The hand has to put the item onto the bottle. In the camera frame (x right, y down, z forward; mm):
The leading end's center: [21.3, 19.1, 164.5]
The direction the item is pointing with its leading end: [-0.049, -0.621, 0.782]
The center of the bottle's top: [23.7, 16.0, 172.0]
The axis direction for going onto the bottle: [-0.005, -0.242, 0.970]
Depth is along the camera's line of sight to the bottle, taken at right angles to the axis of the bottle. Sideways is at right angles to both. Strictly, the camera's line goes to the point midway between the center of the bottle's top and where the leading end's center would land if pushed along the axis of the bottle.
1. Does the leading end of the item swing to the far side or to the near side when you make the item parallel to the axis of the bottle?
Far side
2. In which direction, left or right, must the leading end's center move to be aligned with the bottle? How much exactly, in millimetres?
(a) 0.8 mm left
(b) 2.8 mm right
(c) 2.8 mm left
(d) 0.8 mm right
b
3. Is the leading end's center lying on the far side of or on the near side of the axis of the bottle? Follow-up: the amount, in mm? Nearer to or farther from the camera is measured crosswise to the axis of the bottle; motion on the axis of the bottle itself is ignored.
0.2 mm to the far side
